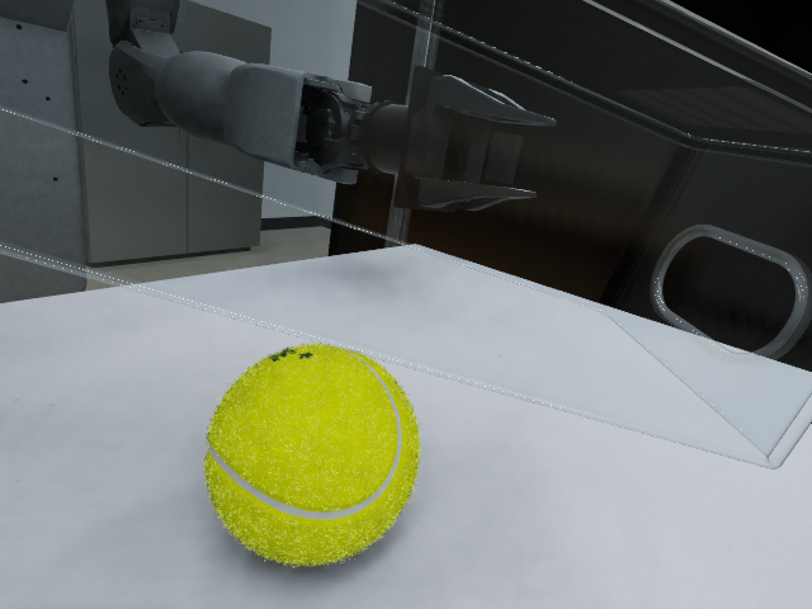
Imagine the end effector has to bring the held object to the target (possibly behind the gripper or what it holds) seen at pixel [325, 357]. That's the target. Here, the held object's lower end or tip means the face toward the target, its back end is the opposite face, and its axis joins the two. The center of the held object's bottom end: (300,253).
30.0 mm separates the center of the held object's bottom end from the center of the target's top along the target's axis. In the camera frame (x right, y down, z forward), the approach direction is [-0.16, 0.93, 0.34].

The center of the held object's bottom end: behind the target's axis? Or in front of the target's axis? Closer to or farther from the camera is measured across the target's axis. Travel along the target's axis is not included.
behind
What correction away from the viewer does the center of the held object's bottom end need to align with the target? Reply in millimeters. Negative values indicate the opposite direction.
-3.4
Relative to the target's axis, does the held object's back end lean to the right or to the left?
right
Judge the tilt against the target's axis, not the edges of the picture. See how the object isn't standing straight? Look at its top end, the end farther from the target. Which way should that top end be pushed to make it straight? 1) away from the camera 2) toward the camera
1
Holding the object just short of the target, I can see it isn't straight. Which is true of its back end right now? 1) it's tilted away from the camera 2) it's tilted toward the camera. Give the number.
2
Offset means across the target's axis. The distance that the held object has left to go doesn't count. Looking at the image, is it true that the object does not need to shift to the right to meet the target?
No
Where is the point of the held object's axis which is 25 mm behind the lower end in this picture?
(326,166)
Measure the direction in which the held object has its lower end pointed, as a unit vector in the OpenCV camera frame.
[-0.35, 0.87, 0.34]
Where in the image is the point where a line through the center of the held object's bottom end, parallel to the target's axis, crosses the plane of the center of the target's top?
(292,350)
